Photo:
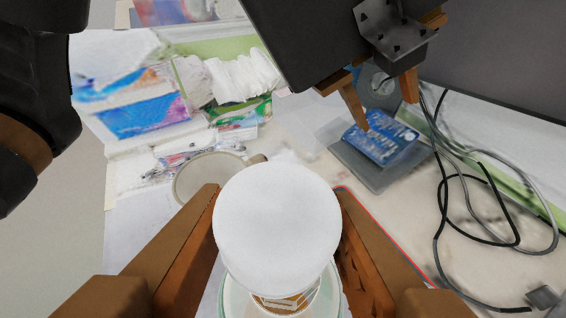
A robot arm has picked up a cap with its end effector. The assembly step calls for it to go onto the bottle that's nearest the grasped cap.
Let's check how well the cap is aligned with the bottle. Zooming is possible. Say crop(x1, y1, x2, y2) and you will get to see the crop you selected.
crop(180, 98, 400, 318)
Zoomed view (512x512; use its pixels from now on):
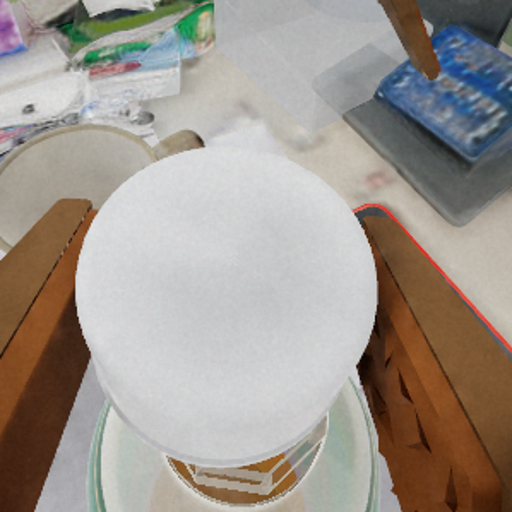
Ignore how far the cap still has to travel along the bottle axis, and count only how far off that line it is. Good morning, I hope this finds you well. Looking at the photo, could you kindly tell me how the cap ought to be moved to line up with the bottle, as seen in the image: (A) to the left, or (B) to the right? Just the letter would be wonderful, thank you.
B
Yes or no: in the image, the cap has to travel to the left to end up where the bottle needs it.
No
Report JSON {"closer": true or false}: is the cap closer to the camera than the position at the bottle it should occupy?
{"closer": false}
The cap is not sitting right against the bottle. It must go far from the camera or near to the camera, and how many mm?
Near to the camera, by 2.4 mm.
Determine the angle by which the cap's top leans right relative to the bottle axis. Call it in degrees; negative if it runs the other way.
2
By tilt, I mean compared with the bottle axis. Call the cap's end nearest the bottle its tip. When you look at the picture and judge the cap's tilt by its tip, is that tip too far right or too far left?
The tip is too far left.
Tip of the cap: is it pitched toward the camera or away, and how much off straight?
Away, 2°
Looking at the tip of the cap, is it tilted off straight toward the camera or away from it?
Away
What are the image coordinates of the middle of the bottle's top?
(243, 381)
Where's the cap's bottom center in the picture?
(223, 318)
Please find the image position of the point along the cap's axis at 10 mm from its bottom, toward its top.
(227, 282)
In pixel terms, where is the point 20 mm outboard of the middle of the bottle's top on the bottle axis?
(250, 325)
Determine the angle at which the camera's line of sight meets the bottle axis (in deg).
16 degrees
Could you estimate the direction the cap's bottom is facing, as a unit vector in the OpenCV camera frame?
[-0.07, 0.65, 0.75]
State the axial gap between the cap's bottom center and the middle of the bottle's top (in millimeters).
15.6 mm
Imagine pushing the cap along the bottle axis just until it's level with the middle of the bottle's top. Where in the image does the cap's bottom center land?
(222, 362)
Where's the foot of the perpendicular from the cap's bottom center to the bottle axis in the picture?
(248, 340)
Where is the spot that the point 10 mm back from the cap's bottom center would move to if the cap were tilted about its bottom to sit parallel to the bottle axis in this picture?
(223, 279)
